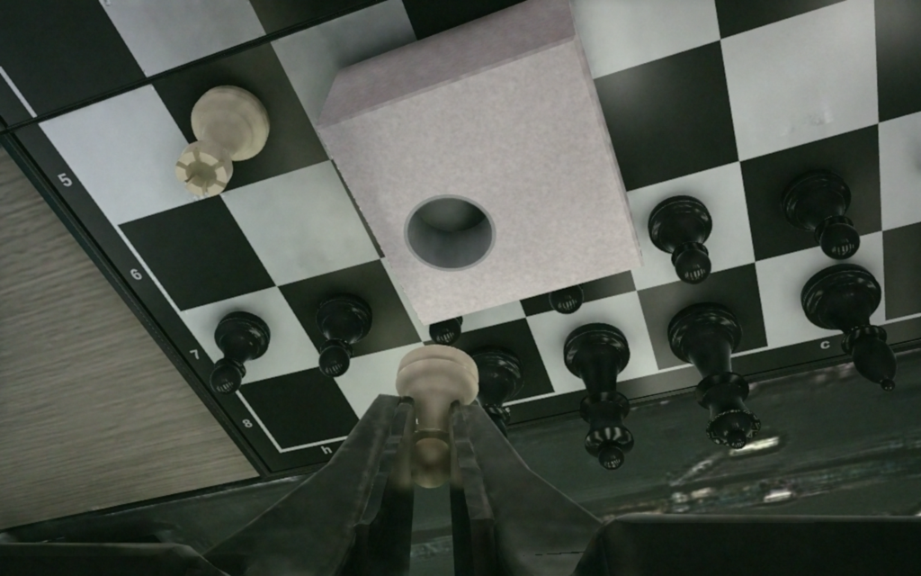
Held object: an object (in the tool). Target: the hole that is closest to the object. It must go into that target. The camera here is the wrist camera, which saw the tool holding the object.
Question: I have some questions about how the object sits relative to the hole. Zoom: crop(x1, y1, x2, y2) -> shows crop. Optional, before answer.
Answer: crop(210, 116, 670, 576)
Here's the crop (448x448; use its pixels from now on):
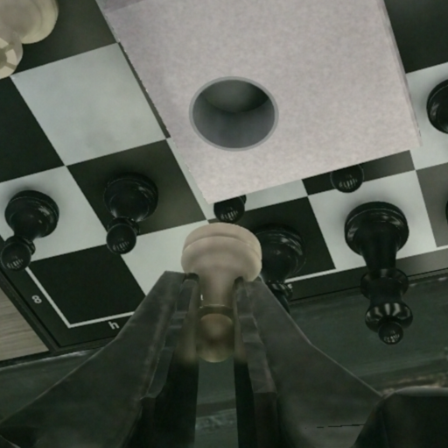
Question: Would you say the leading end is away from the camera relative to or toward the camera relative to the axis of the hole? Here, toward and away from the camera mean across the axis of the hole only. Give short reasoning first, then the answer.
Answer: Leading end at [222, 245], hole at [233, 115]
Gap along the axis ≈ 31.9 mm
Pushed straight in, it lands at [230, 150]
Its miss has a component of 35.4 px away from the camera
Scale that way ≈ 3.56 px/mm
Offset = 35.4 / 3.56 = 9.9 mm
So: away
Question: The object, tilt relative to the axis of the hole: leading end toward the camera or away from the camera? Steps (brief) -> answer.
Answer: If it were straight, the object would be seen about 44° from end-on
It's seen about 54° from end-on
Its tail end leans 54 - 44 = 10° away from the camera, so its leading end points toward the camera
So: toward
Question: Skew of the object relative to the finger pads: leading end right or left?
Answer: right
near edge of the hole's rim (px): [236, 79]
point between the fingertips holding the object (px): [216, 270]
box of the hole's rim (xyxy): [192, 79, 275, 148]
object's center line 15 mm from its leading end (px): [217, 310]
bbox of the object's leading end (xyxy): [183, 221, 261, 268]
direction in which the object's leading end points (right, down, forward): [0.05, -0.74, 0.67]
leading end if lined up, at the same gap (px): [225, 208]
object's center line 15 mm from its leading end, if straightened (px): [217, 302]
